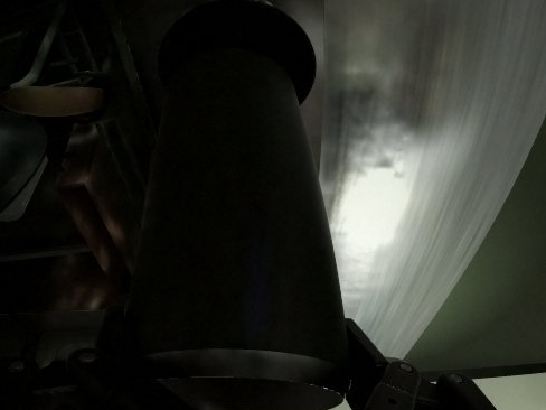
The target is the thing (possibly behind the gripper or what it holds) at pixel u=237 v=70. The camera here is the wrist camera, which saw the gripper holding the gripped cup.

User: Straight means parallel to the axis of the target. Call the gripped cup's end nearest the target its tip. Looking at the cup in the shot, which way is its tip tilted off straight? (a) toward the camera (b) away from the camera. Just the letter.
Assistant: a
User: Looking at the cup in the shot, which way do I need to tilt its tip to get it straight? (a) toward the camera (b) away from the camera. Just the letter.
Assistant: b
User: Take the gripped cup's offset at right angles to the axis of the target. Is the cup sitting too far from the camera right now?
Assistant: Yes
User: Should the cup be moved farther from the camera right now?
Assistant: No
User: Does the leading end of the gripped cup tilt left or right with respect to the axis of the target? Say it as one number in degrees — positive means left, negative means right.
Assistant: -1
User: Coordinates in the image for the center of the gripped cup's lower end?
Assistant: (230, 100)
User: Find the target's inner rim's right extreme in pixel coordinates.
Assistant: (312, 67)
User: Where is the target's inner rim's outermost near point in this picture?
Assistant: (227, 2)
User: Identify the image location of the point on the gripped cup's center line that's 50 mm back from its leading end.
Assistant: (234, 166)
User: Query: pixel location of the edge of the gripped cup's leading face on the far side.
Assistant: (236, 145)
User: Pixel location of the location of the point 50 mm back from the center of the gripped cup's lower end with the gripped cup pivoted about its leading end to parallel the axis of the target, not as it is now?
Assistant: (235, 159)
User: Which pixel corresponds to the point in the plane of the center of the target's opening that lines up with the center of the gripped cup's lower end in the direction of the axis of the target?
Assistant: (229, 91)
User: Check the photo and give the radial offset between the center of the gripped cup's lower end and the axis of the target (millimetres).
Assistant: 14.7 mm
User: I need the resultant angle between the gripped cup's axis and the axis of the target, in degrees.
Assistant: 5°
